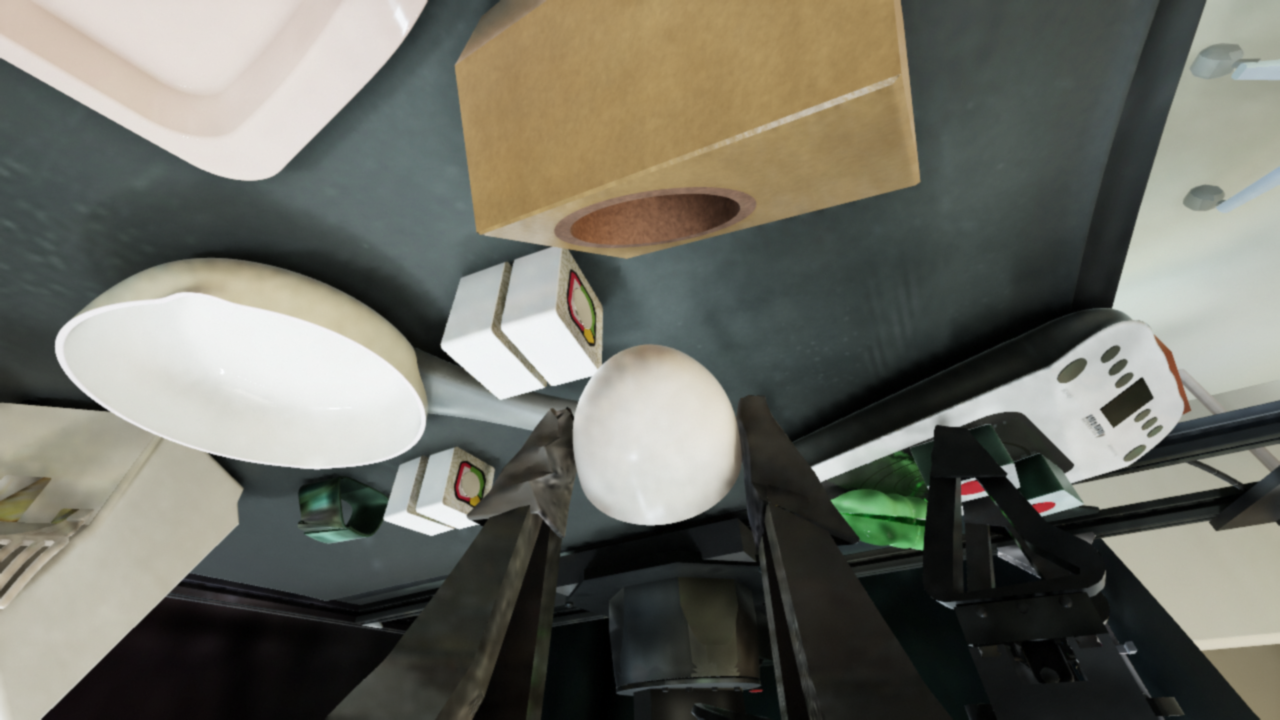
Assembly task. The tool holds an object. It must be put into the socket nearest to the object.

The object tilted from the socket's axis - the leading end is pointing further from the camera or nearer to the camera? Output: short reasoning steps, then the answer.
If it were straight, the object would be seen about 91° from end-on
It's seen about 122° from end-on
Its rear end leans 122 - 91 = 31° further from the camera, so its leading end points nearer to the camera
Answer: Nearer
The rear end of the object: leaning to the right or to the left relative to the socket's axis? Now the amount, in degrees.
Right, 2°
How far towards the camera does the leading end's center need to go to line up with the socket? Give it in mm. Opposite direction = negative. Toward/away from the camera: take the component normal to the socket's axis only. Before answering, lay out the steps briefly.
Leading end at (640, 355), socket at (654, 223)
Gap along the axis ≈ 29.4 mm
Pushed straight in, it lands at (623, 214)
Its miss has a component of 13.4 px nearer to the camera
Scale that way ≈ 1.26 px/mm
Offset = 13.4 / 1.26 = 10.6 mm
Answer: -10.6
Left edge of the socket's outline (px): (571, 234)
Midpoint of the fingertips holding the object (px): (656, 405)
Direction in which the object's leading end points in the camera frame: [-0.15, -0.83, -0.53]
